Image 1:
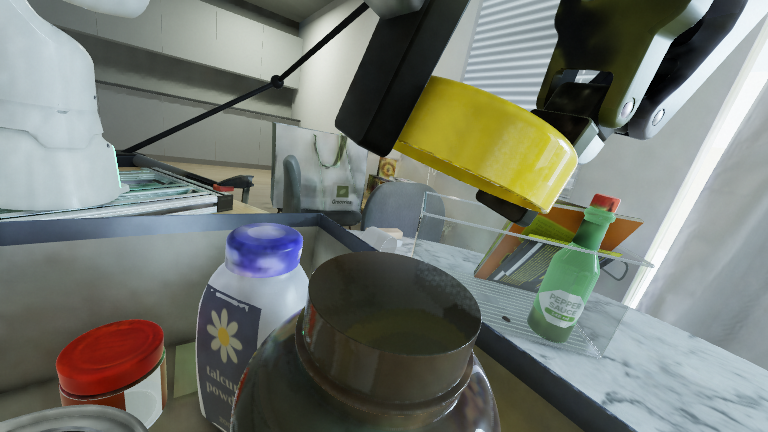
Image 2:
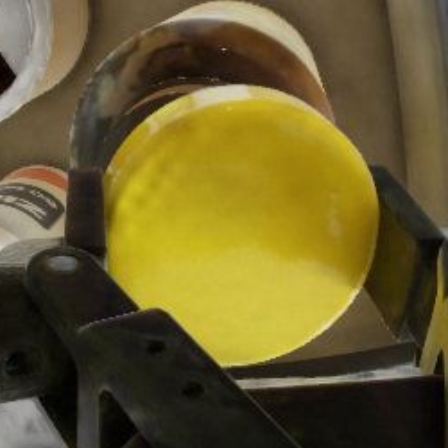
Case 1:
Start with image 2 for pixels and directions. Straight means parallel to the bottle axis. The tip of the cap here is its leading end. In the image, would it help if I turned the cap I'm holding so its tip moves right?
Yes
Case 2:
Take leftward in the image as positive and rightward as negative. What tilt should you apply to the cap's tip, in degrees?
-14°
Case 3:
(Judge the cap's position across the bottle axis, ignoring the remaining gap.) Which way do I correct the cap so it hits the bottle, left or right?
left
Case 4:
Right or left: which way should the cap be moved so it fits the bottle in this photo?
left
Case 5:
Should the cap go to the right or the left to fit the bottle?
It should go to the left.
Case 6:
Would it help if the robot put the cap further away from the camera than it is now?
Yes
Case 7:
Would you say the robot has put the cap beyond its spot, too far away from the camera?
No
